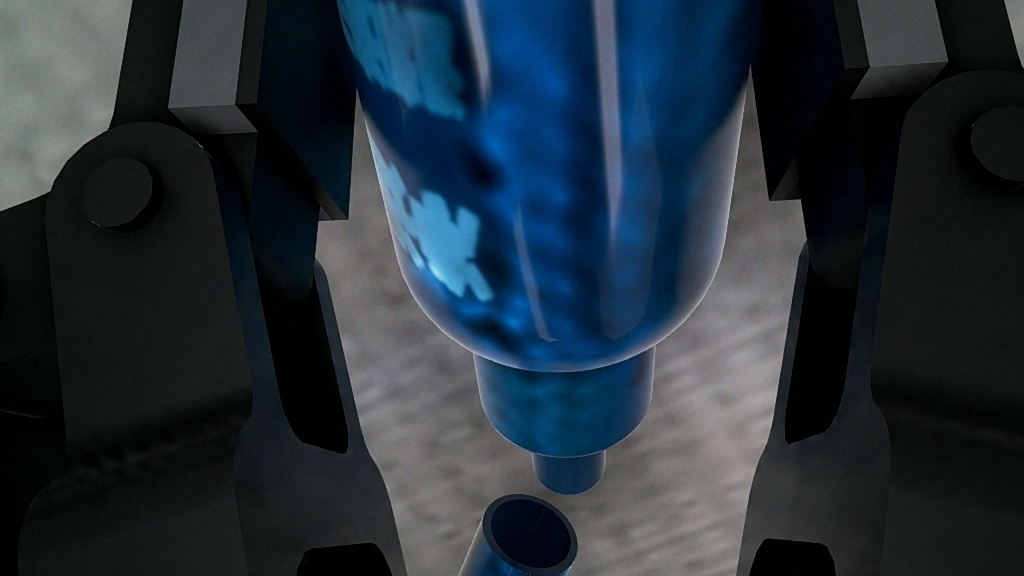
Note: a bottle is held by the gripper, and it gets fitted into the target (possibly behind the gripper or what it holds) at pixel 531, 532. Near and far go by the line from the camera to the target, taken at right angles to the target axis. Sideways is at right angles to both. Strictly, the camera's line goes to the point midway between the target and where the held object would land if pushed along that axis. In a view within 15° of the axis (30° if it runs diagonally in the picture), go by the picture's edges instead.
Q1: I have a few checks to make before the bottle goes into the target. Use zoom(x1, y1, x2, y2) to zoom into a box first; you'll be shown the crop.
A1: zoom(420, 236, 760, 576)
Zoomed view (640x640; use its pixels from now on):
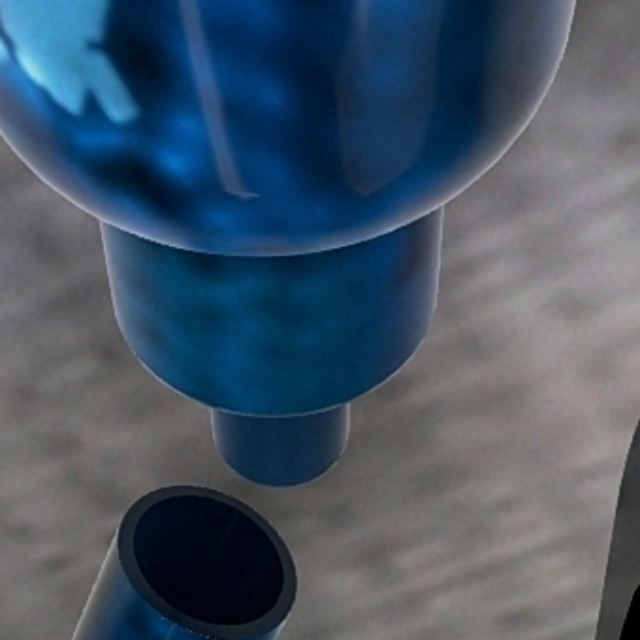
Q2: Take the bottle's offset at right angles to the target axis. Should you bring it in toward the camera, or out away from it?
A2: In toward the camera
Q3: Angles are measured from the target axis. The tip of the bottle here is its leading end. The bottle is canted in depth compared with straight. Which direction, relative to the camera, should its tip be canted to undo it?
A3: Toward the camera
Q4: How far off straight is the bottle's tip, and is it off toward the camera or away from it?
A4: 19°, away from the camera
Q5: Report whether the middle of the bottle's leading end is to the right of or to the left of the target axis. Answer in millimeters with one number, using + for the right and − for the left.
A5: 1
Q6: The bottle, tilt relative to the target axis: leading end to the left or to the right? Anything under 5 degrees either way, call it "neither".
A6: Right
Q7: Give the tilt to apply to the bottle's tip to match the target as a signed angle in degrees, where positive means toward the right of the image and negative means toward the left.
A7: -16°
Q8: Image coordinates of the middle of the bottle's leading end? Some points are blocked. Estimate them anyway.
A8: x=280, y=433
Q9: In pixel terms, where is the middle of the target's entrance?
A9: x=209, y=557
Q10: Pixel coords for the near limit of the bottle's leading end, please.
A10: x=260, y=490
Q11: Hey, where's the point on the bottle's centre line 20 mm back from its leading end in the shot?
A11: x=274, y=291
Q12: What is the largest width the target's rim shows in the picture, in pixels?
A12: 160
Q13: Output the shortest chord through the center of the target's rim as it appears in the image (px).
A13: 117
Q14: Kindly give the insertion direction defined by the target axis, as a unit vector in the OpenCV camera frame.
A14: [-0.30, 0.82, 0.49]
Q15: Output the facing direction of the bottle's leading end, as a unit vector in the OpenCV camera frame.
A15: [0.08, 0.74, 0.67]
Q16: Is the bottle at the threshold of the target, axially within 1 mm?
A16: No
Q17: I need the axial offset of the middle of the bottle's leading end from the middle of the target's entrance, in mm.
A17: 16
